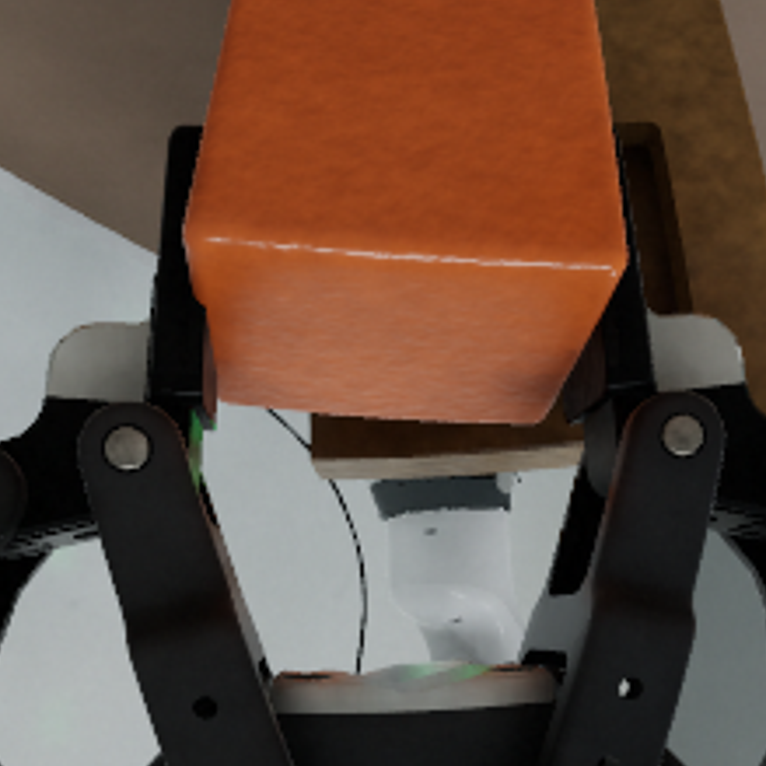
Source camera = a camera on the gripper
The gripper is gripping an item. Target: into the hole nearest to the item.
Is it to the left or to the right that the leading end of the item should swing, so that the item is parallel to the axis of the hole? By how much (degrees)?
Right, 3 deg
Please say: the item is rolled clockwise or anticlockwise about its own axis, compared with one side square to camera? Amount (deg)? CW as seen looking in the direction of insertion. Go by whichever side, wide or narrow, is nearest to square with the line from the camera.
Anticlockwise, 4 deg
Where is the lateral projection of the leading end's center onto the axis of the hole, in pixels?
(570, 185)
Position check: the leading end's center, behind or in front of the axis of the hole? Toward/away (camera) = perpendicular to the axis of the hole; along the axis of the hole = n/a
In front
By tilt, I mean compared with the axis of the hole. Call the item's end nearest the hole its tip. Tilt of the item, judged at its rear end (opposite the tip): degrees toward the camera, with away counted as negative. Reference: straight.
-10°
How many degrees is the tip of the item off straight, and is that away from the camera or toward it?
10°, toward the camera
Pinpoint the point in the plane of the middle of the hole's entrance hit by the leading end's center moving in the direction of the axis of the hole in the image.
(390, 330)
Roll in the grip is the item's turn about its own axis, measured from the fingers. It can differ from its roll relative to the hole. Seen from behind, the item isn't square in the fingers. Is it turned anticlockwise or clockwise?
clockwise
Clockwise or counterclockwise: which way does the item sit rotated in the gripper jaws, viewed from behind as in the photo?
Clockwise
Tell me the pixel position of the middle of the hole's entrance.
(551, 245)
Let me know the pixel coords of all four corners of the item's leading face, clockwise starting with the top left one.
(253, 147), (532, 167), (543, 427), (211, 405)
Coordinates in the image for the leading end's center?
(386, 280)
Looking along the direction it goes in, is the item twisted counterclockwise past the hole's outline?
No.
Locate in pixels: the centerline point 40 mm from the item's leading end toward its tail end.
(408, 128)
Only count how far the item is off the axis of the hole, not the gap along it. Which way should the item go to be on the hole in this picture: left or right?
right
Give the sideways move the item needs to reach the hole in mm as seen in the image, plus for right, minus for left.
+27.0 mm
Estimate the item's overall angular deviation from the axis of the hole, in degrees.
11 deg
